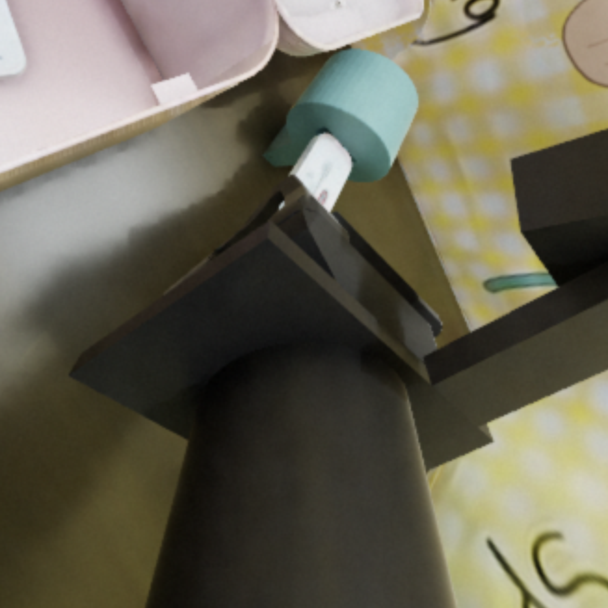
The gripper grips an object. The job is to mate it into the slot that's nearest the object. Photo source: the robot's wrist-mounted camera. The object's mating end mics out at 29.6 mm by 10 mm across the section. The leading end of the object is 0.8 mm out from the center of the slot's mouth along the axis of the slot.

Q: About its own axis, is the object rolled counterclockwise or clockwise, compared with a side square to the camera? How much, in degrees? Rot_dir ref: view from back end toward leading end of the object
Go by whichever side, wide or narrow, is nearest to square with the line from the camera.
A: 28 degrees clockwise
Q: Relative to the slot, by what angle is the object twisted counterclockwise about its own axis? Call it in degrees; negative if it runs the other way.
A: 2
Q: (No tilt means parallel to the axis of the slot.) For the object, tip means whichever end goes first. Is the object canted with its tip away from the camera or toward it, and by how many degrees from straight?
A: Tip away from the camera, 5°
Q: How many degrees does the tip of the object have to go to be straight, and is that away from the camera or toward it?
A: 5°, toward the camera
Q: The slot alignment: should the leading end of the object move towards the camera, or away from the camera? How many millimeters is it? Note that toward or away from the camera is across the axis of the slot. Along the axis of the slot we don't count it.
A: 2.0 mm away
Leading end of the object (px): [336, 145]
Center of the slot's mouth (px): [335, 146]
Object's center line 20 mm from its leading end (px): [322, 170]
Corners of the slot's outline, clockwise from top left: [313, 130], [325, 126], [357, 162], [344, 164]
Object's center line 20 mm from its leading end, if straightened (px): [321, 171]
